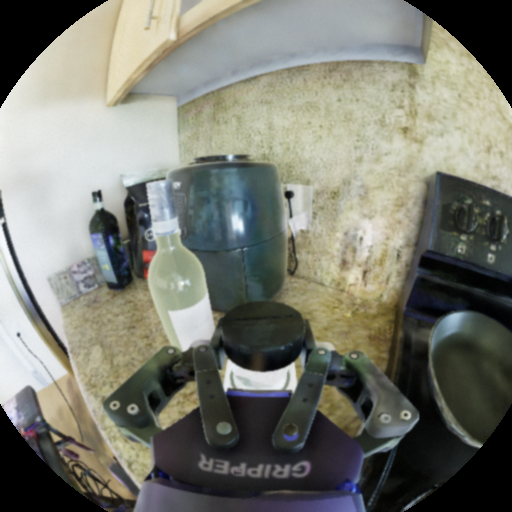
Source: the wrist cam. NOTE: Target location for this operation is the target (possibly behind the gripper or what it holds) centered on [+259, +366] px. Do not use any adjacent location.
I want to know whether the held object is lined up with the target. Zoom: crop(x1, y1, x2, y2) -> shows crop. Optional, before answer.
crop(190, 280, 360, 450)
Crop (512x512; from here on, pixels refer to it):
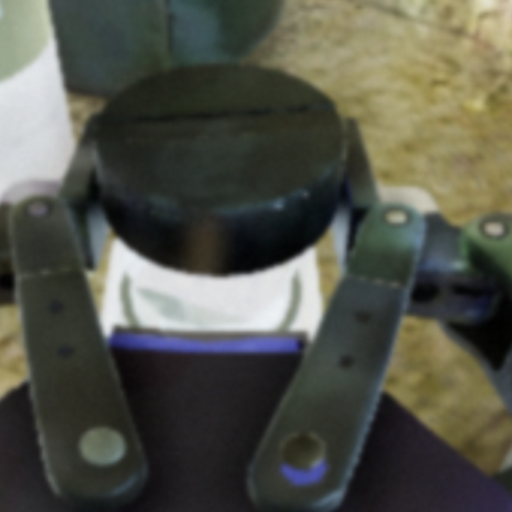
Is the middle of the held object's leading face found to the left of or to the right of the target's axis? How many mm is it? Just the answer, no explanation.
right, 3 mm
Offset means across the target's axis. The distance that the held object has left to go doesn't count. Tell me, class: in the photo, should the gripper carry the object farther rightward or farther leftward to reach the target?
It should carry it farther leftward.
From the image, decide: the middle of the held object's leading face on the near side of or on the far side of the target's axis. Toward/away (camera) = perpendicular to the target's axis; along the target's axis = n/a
near side
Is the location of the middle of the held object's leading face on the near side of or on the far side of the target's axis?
near side
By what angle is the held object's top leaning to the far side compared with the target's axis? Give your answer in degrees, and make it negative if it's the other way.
8.6
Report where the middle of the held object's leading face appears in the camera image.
(220, 189)
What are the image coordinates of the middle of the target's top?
(210, 259)
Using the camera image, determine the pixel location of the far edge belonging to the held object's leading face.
(218, 122)
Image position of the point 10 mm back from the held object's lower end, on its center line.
(219, 157)
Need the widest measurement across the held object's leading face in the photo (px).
237 px
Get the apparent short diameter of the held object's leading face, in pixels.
155 px
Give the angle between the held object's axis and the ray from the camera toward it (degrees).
48.3°
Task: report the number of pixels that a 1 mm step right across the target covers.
3.5
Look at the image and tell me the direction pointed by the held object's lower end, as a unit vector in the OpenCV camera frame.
[0.02, 0.96, 0.30]
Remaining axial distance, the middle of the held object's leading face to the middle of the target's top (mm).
40 mm
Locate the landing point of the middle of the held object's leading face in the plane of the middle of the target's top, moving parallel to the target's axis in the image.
(220, 278)
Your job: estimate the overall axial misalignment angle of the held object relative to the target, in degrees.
8.6°
